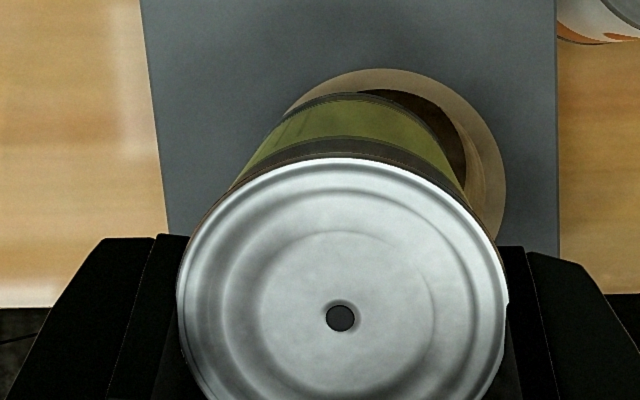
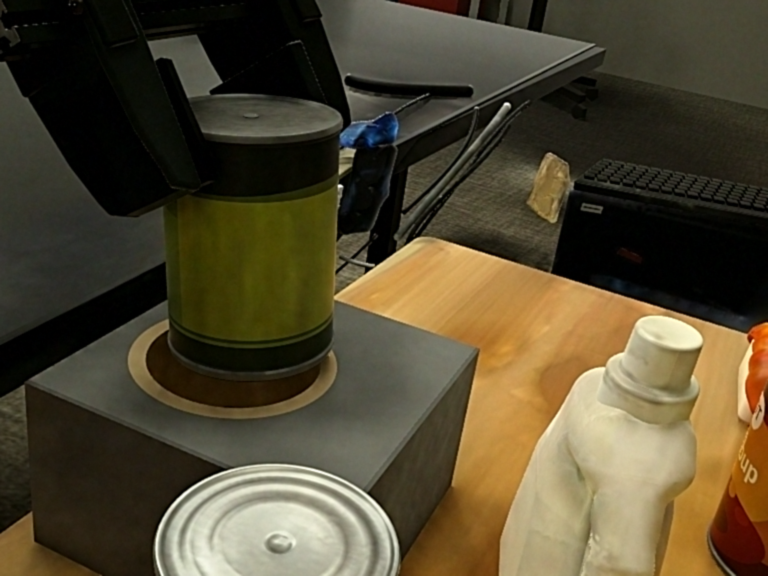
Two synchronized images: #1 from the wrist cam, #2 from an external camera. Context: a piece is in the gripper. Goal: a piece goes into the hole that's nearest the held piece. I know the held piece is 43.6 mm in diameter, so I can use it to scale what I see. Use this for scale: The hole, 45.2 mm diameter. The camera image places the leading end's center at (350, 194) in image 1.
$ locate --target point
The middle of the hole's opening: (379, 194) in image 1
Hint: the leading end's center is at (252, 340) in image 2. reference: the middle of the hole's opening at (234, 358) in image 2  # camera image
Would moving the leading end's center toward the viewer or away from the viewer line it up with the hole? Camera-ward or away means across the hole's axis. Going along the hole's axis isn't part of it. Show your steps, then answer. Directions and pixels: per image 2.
Leading end at (252, 340), hole at (234, 358)
Gap along the axis ≈ 3.0 mm
Pushed straight in, it lands at (251, 349)
Its miss has a component of 9.4 px away from the viewer
Scale that way ≈ 1.97 px/mm
Offset = 9.4 / 1.97 = 4.8 mm
Answer: toward

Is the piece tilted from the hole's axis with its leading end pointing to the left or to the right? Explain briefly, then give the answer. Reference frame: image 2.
Leading end at (252, 340)
50 mm back along its center line: (251, 157)
If it were straight, that would be at (265, 160)
The difference has a component of 14.7 px to the left
At about 4.2 px/mm, that's 14.7 / 4.2 = 3.5 mm
Its rear end leans asin(3.5 / 50) = 4° that way, so its leading end points to the right
Answer: right

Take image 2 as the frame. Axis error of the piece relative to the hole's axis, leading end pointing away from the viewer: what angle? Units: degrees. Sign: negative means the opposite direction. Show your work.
If it were straight, the piece would be seen about 60° from end-on
It's seen about 62° from end-on
Its rear end leans 62 - 60 = 2° away from the viewer, so its leading end points toward the viewer
Answer: -2
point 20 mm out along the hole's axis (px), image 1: (380, 215)
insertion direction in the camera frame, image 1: [0.07, -0.20, 0.98]
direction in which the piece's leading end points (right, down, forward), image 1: [0.06, -0.28, 0.96]
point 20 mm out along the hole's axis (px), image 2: (239, 290)
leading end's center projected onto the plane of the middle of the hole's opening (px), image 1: (350, 191)

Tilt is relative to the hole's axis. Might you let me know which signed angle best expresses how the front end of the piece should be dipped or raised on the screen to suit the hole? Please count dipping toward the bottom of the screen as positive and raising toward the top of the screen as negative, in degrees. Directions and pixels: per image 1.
+5°

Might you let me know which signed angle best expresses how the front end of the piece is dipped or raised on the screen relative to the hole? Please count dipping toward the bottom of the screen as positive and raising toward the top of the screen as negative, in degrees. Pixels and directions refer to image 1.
-5°
